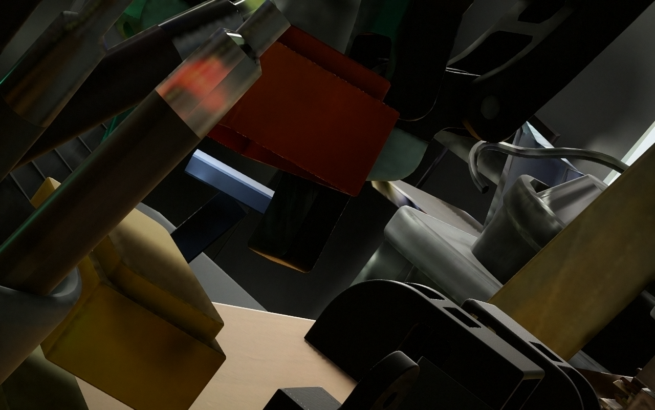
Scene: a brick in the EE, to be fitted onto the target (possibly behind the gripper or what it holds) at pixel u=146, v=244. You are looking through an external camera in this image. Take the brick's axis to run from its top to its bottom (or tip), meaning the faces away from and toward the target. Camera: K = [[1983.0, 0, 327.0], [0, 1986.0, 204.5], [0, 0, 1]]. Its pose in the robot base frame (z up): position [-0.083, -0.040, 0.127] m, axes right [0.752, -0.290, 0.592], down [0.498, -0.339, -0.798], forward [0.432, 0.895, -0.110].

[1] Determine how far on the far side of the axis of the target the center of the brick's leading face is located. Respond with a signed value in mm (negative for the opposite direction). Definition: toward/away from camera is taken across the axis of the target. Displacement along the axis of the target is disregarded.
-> -1.7
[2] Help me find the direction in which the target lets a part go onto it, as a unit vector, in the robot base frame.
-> [0.00, 0.00, -1.00]
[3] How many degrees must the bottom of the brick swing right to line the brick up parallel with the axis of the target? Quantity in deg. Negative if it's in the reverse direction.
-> -8.6
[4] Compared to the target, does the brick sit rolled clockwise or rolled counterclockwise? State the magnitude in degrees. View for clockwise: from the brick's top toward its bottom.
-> 1.1° clockwise
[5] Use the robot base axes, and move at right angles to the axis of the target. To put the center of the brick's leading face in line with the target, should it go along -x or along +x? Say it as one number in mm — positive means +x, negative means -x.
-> -1.9
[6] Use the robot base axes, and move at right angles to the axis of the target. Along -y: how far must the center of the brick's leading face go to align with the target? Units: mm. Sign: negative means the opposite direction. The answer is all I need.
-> -2.6
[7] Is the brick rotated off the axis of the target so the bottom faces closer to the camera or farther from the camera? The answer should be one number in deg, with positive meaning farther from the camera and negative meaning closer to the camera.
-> -9.7
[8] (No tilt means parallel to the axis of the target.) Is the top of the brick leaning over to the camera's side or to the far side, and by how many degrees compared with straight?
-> To the far side, 9.7 degrees.
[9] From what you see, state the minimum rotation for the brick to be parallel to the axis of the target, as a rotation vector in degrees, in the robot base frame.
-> [12, 4, 0]
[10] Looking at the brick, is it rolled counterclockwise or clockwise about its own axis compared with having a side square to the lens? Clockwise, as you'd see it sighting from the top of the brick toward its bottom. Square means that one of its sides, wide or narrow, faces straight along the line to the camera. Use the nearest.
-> counterclockwise
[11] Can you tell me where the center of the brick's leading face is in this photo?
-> [236, 142]
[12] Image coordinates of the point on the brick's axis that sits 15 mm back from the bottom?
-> [269, 79]
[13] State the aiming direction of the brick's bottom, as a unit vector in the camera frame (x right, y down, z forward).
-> [-0.46, 0.89, -0.05]
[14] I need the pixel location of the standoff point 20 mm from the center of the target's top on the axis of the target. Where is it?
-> [201, 168]
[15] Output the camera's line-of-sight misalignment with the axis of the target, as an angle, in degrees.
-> 79.7
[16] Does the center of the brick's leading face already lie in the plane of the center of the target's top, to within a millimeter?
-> no
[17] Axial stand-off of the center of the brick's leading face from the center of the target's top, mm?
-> 29.0 mm
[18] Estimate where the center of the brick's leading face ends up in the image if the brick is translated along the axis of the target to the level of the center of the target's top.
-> [155, 252]
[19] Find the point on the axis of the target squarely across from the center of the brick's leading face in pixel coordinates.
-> [226, 134]
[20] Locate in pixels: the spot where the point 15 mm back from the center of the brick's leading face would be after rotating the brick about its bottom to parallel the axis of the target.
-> [278, 84]
